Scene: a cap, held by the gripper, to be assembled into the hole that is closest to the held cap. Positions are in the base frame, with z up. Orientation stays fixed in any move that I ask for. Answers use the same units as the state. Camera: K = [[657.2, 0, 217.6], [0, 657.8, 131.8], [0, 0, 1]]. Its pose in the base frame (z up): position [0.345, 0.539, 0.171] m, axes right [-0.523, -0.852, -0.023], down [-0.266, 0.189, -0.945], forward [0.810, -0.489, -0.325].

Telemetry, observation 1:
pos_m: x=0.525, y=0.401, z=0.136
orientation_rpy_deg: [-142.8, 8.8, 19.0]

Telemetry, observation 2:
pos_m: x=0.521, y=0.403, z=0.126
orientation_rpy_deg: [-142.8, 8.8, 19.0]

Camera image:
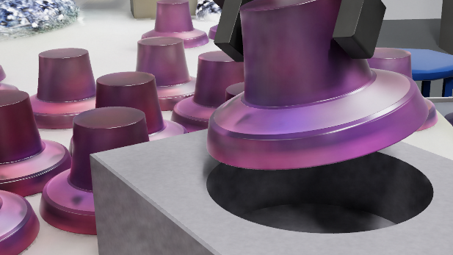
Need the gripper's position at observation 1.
x=0.525, y=0.401, z=0.136

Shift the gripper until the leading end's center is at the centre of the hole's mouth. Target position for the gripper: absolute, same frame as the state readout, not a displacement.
x=0.516, y=0.405, z=0.106
